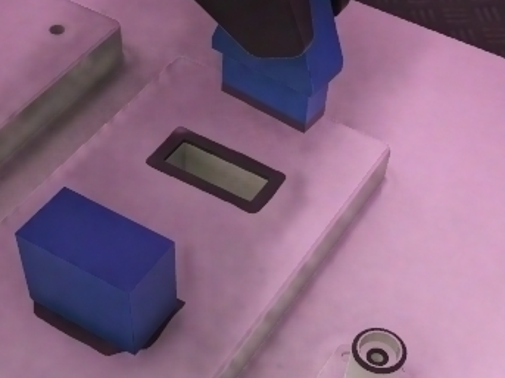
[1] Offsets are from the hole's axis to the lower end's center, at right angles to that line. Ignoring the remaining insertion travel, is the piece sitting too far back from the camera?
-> Yes.
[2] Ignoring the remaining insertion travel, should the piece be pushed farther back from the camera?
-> No.
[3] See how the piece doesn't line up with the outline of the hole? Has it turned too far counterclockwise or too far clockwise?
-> clockwise
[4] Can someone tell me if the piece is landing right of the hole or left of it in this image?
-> It's landing right of it.
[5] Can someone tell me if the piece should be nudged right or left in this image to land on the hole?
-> It should be nudged left.
